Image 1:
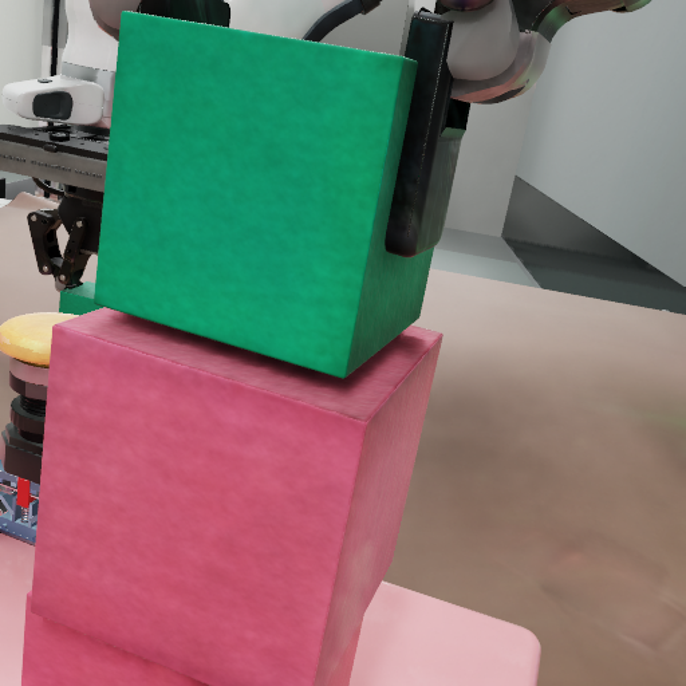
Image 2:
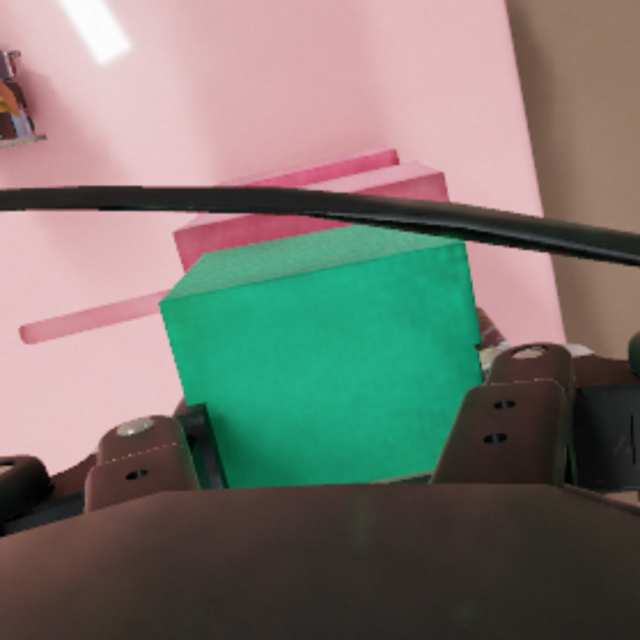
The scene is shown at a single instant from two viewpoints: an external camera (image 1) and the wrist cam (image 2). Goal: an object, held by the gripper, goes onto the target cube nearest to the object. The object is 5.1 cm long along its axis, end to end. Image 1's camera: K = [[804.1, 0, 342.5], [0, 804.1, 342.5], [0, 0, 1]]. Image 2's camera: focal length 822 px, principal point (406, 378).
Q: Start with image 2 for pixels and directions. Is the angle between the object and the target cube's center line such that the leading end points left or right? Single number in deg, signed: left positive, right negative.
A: +1
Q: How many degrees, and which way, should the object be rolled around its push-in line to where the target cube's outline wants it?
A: 2° counterclockwise.
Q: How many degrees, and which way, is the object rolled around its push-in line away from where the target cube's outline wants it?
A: 2° clockwise.
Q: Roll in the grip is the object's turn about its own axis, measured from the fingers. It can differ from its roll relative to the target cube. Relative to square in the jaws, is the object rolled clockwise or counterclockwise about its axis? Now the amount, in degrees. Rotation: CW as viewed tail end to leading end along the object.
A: clockwise, 1°
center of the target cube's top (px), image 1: (269, 328)
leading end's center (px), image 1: (271, 312)
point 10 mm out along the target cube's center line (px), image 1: (277, 280)
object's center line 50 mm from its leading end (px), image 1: (312, 49)
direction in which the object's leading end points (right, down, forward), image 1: [-0.17, 0.93, 0.31]
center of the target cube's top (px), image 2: (340, 335)
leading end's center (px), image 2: (340, 339)
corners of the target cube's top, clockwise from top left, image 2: (170, 231), (445, 170), (494, 428), (245, 485)
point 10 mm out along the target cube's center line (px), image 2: (340, 346)
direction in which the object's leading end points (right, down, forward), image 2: [-0.09, -0.29, 0.95]
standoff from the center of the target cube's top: 3.3 mm
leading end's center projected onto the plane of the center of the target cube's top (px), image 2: (340, 335)
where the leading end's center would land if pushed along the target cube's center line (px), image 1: (269, 328)
